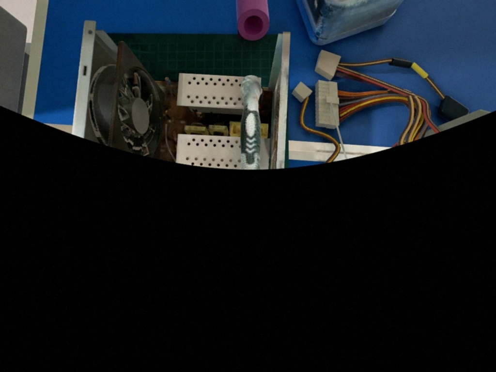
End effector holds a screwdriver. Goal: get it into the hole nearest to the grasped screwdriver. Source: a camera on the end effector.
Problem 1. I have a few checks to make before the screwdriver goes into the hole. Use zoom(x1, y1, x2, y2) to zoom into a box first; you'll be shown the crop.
zoom(160, 10, 340, 190)
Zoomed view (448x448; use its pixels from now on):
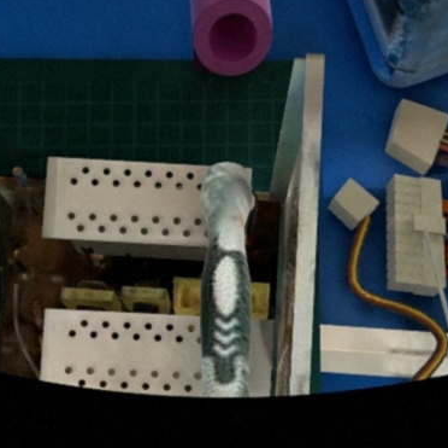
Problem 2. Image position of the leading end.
[226, 177]
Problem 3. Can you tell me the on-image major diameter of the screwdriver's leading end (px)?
49 px
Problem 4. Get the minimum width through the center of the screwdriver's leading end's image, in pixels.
33 px
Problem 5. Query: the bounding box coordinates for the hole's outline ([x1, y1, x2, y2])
[207, 13, 257, 62]
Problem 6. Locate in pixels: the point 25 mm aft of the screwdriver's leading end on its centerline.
[225, 250]
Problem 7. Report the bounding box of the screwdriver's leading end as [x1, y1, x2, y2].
[202, 160, 250, 193]
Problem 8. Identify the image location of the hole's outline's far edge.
[234, 62]
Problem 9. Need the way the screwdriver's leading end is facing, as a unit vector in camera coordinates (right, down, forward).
[0.01, -0.98, 0.22]
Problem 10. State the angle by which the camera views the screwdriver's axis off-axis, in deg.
52 deg
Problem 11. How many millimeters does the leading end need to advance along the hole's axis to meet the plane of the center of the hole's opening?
57 mm
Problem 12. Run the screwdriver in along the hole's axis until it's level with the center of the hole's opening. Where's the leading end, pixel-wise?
[217, 39]
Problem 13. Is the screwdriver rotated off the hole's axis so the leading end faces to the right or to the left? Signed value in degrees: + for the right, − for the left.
4
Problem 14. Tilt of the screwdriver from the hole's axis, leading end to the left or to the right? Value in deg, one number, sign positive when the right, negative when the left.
4
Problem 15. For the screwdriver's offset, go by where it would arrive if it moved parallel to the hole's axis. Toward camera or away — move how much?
1 mm away from the camera.
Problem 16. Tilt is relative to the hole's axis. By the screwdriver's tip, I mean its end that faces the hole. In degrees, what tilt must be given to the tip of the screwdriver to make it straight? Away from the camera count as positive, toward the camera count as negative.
+3°
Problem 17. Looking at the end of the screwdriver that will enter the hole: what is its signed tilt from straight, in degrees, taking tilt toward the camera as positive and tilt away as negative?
3°
